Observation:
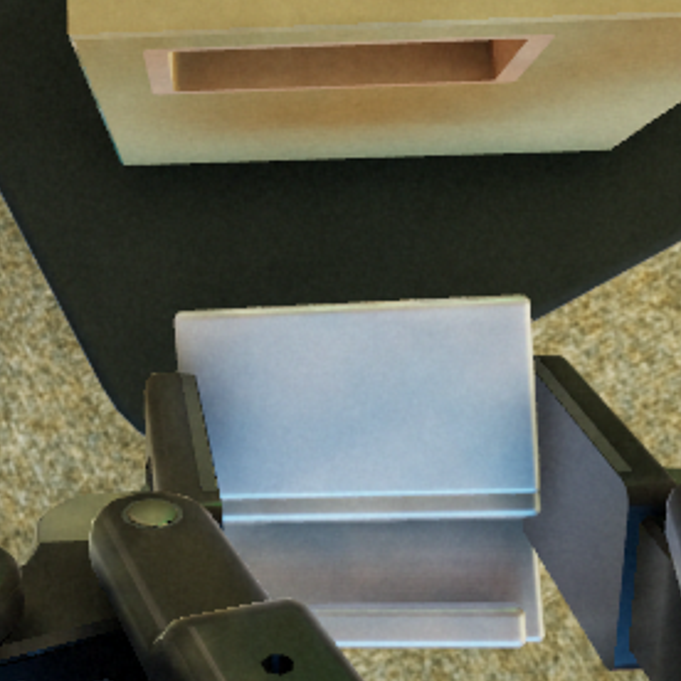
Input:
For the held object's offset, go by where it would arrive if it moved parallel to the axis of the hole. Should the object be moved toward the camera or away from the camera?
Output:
toward the camera

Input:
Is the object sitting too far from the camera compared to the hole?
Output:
Yes
